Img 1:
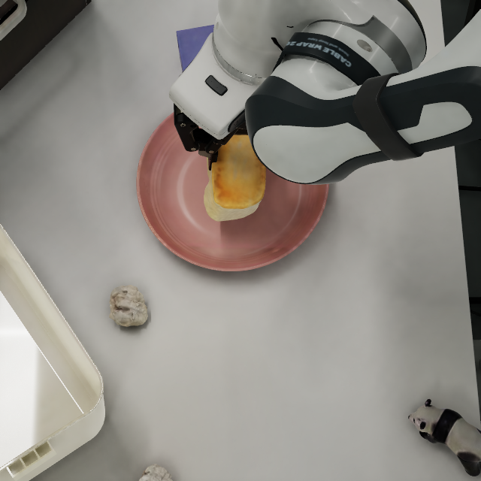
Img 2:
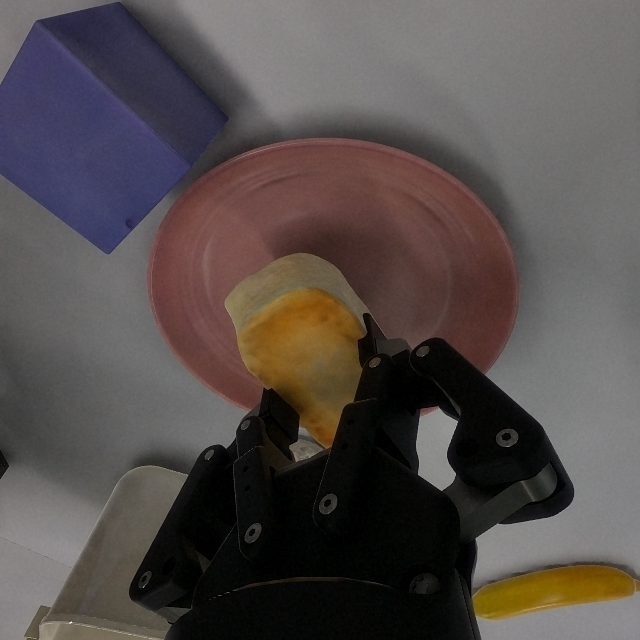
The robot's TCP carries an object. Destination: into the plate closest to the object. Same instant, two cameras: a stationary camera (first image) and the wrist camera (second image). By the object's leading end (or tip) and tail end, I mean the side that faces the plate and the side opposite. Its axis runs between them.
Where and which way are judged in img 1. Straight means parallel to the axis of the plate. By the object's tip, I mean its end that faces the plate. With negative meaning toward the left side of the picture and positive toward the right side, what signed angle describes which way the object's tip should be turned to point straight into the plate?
+10°
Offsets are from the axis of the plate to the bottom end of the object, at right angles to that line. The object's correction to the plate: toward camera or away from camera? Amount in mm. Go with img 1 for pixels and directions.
Toward camera, 1.0 mm.
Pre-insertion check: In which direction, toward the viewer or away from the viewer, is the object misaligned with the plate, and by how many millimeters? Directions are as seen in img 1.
Away from the viewer, 1.0 mm
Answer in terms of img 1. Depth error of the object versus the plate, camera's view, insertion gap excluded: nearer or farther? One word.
farther
